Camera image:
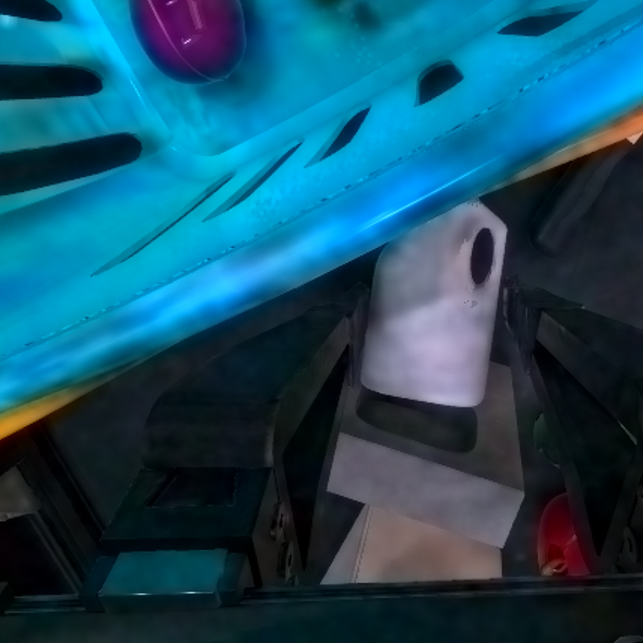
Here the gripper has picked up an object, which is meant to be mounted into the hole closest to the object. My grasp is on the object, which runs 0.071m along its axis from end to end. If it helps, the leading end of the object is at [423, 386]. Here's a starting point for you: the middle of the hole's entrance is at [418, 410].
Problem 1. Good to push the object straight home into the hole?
Not yet. Tilt the object's rear end 9.8 degrees right and 11.6 degrees towards the camera, pivoting on its leading end. Shift the object 1.1 mm right and 4.2 mm away from the camera. Then guide it straight in.
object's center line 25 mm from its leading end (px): [432, 313]
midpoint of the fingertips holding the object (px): [435, 288]
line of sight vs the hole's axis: 54.8 degrees
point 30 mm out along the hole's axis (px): [441, 337]
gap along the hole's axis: 12.6 mm
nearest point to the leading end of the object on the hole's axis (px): [428, 380]
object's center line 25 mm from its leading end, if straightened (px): [443, 321]
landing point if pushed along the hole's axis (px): [413, 416]
